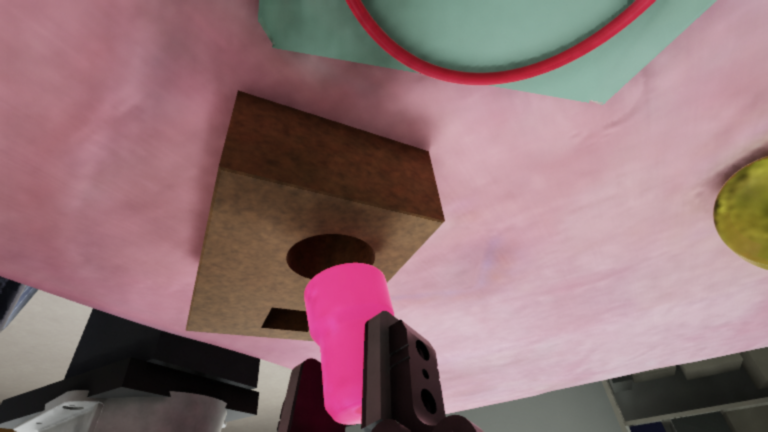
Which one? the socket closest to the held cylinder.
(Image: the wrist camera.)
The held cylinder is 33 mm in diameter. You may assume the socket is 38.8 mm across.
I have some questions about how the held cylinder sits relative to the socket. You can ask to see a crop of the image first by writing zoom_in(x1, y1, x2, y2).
zoom_in(200, 162, 470, 432)
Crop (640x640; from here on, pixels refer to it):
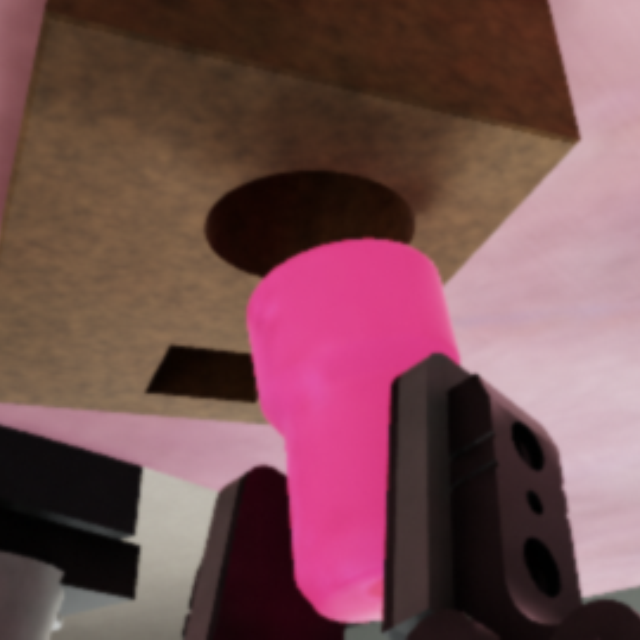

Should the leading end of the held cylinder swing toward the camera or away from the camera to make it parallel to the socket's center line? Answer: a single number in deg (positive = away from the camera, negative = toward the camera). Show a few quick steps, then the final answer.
If it were straight, the held cylinder would be seen about 62° from end-on
It's seen about 58° from end-on
Its back end leans 62 - 58 = 4° toward the camera, so its leading end points away from the camera
So: -4

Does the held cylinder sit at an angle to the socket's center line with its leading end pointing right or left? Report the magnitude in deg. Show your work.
Leading end at (343, 292)
30 mm back along its center line: (377, 461)
If it were straight, that would be at (348, 471)
The difference has a component of 29.4 px right
At about 6.72 px/mm, that's 29.4 / 6.72 = 4.4 mm
Its back end leans asin(4.4 / 30) = 8° that way, so its leading end points left
So: 8° left

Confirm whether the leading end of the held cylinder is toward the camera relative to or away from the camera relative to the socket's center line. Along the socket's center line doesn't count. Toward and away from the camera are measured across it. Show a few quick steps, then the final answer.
Leading end at (343, 292), socket at (311, 231)
Gap along the axis ≈ 16.4 mm
Pushed straight in, it lands at (341, 211)
Its miss has a component of 19.2 px toward the camera
Scale that way ≈ 2.95 px/mm
Offset = 19.2 / 2.95 = 6.5 mm
So: Toward
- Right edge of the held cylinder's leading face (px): (436, 277)
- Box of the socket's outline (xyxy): [204, 170, 415, 282]
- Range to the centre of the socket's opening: 17.2 cm
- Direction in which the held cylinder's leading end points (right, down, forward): [-0.24, -0.72, 0.65]
